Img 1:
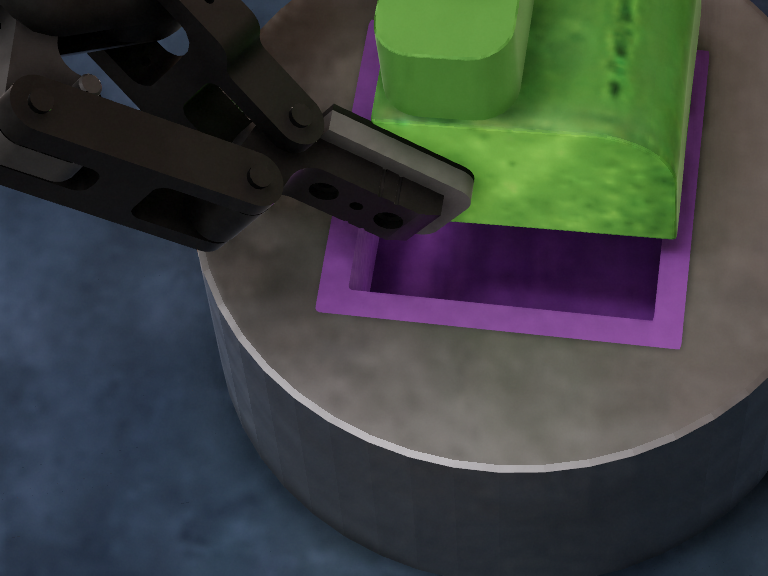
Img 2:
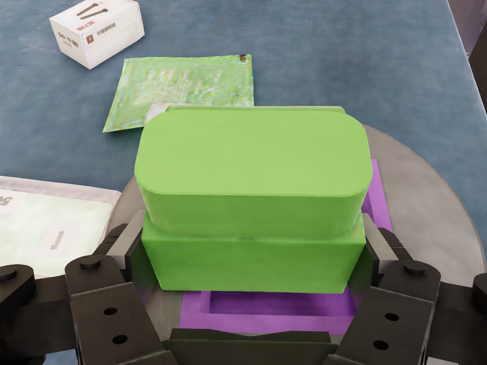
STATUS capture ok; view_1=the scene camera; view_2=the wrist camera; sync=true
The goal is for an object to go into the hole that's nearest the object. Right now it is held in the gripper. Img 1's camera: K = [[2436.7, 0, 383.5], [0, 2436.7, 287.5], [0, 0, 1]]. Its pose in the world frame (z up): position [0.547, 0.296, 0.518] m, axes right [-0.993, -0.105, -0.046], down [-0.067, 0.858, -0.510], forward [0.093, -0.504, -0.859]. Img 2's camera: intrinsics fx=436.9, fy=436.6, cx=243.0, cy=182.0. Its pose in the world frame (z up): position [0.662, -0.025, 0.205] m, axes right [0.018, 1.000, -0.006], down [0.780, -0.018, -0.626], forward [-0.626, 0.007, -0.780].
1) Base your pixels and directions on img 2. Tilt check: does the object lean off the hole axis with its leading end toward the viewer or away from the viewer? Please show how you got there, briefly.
Leading end at [253, 214]
50 mm back along its center line: [253, 127]
If it were straight, that would be at [255, 121]
The difference has a component of 6.3 px toward the viewer
At about 2.31 px/mm, that's 6.3 / 2.31 = 2.7 mm
Its back end leans asin(2.7 / 50) = 3° that way, so its leading end points away from the viewer
Final answer: Away
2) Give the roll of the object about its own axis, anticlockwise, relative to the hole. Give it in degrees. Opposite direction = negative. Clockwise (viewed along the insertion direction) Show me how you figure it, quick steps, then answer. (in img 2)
Across its leading end, its midline runs from [172, 213] to [334, 215]
Matched to the hole, that would run from [172, 213] to [334, 215]
So it's rolled about 0°
Final answer: 0
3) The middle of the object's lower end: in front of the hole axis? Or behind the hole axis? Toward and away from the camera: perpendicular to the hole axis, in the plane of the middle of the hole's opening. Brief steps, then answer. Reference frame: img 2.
Img 2: leading end at [253, 214], hole at [291, 233]
Img 1: leading end at [548, 111], hole at [517, 177]
Let g be the gap along the axis, d the offset away from img 2's camera, and s the offset to the right in img 2
s ≈ -15.5 mm
In img 2 it looks 4.8 mm out along the axis: 0.54 g + 0.84 d + 0.07 s = 4.8
In img 1 it looks 14.8 mm out along the axis: 0.55 g - 0.17 d - 0.82 s = 14.8
Solving: g = 5.0 mm, d = 3.8 mm
Final answer: Behind
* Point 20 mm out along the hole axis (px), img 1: [517, 126]
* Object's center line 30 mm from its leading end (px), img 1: [542, 30]
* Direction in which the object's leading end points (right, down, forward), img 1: [0.10, 0.52, 0.85]
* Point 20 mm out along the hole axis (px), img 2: [295, 203]
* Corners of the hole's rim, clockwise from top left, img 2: [212, 167], [364, 169], [393, 317], [199, 313]
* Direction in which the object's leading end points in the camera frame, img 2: [0.02, 0.58, 0.81]
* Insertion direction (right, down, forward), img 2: [0.01, 0.63, 0.78]
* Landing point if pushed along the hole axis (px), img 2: [253, 221]
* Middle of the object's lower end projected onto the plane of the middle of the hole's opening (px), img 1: [547, 124]
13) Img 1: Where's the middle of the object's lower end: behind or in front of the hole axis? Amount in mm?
Behind, 14.5 mm
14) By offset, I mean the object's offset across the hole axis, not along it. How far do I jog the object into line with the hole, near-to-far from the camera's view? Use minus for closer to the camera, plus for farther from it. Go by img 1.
-14.5 mm
